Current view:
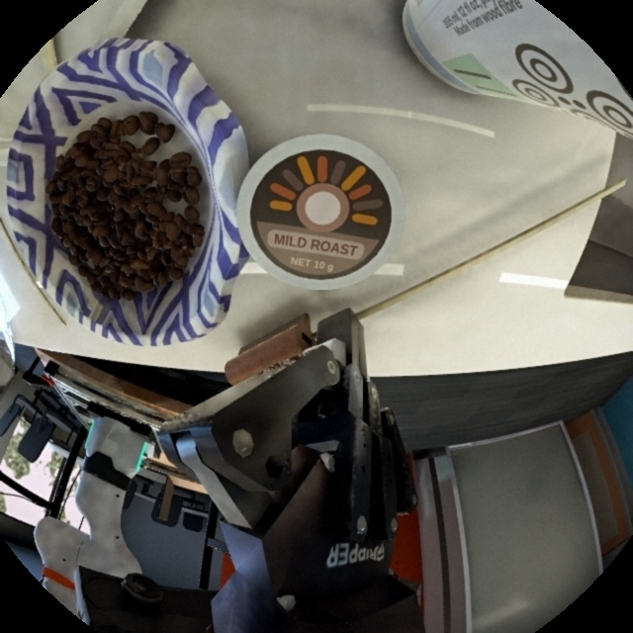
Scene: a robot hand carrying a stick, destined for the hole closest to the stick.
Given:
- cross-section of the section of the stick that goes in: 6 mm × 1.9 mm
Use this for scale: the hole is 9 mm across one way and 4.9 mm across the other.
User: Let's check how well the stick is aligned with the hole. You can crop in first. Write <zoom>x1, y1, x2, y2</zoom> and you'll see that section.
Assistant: <zoom>260, 290, 360, 390</zoom>
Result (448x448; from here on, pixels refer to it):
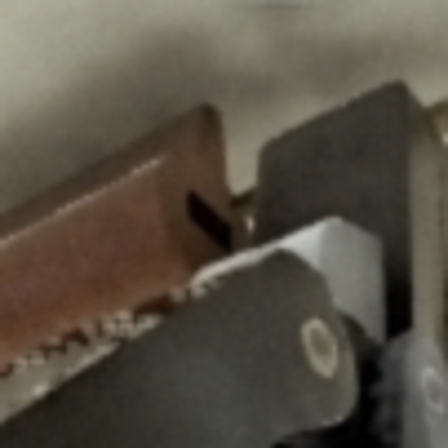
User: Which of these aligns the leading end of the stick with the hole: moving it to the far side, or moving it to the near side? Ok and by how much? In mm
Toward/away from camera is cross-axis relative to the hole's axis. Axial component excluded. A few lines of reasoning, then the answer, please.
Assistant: Leading end at x=241, y=210, hole at x=210, y=222
Gap along the axis ≈ 0.2 mm
Pushed straight in, it lands at x=240, y=210
Its miss has a component of 31.8 px to the far side
Scale that way ≈ 3.62 px/mm
Offset = 31.8 / 3.62 = 8.8 mm
So: 8.8 mm to the near side
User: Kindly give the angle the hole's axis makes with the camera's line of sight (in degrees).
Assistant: 62
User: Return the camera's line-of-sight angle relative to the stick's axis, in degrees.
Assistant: 63
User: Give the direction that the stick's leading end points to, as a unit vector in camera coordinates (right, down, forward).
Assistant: [-0.81, 0.41, 0.41]
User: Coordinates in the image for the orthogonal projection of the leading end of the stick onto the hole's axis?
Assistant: x=212, y=221
